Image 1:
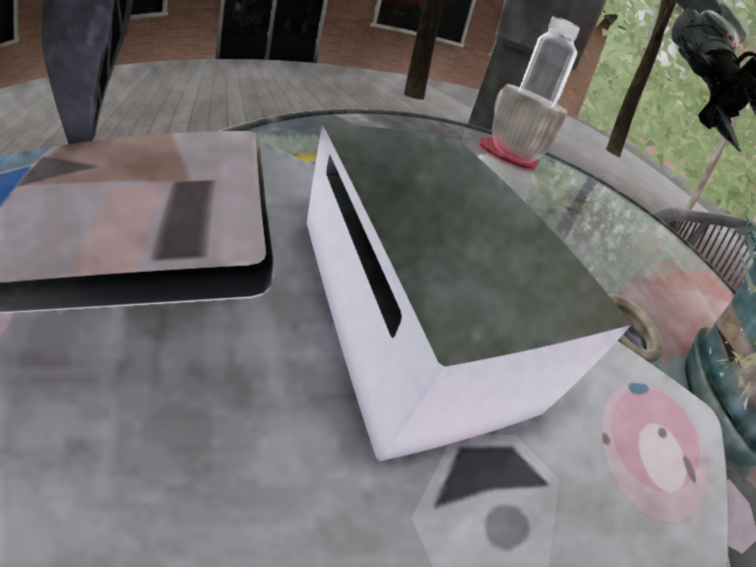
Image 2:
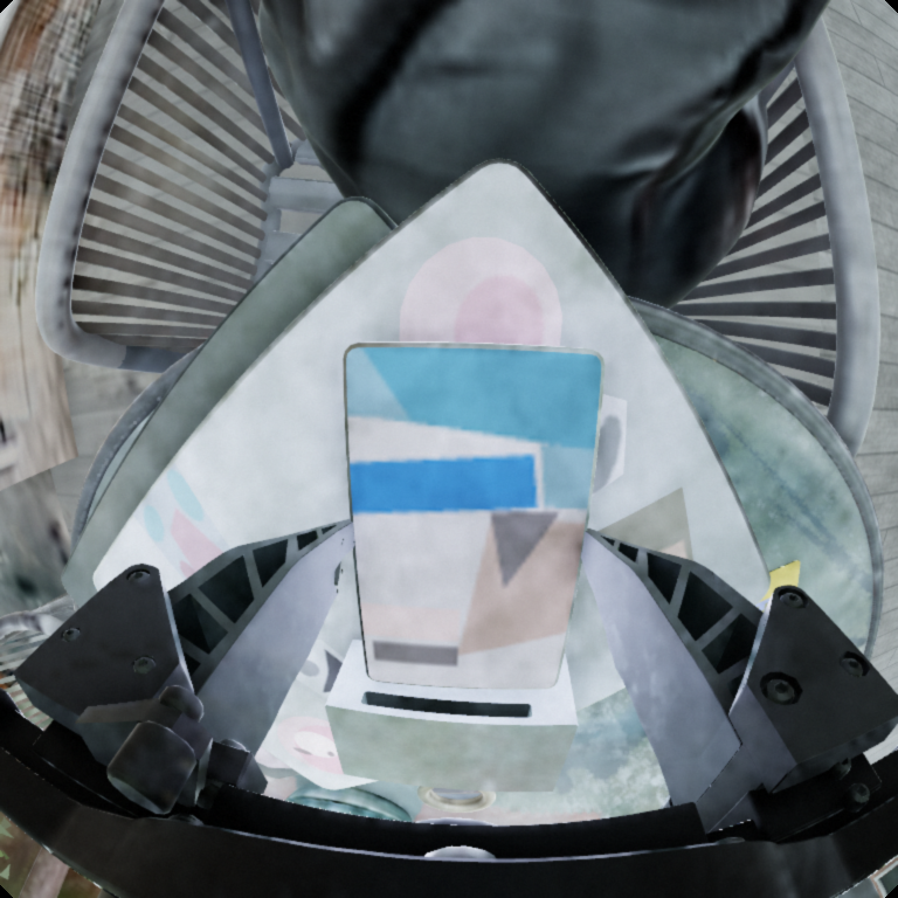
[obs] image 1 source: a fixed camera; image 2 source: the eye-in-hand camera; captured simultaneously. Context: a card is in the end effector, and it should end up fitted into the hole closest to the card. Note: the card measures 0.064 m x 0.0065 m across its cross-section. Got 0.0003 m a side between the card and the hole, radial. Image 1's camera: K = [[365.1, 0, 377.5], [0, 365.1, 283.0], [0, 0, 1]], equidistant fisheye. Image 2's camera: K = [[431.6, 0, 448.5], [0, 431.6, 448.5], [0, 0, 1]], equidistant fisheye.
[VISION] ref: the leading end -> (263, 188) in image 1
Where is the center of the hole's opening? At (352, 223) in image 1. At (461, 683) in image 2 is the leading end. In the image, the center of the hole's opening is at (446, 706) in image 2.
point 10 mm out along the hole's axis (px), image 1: (311, 222)
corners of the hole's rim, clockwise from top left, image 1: (329, 152), (403, 316), (392, 341), (325, 173)
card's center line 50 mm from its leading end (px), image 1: (60, 202)
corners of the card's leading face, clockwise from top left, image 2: (372, 669), (551, 677), (553, 690), (369, 682)
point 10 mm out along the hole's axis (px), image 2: (446, 690)
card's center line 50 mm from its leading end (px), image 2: (467, 558)
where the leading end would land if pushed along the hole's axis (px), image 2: (459, 719)
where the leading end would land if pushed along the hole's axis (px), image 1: (351, 190)
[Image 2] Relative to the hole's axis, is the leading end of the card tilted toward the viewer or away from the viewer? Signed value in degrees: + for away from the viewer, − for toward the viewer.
-1
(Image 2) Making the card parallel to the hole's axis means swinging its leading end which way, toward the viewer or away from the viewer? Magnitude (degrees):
away, 1 degree
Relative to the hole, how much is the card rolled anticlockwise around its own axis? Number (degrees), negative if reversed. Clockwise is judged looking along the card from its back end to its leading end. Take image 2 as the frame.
2
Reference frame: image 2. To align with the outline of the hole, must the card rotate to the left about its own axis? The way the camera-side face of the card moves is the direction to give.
yes
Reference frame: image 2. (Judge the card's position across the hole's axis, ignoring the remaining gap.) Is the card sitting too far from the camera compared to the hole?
No
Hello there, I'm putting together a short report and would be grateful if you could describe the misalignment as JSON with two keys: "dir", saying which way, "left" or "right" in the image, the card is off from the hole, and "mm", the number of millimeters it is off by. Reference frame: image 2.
{"dir": "right", "mm": 5}
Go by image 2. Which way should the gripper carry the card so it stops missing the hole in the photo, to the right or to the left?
It should carry it to the left.
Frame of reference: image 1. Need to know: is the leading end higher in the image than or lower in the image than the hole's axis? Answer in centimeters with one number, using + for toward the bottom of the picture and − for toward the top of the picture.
-0.8
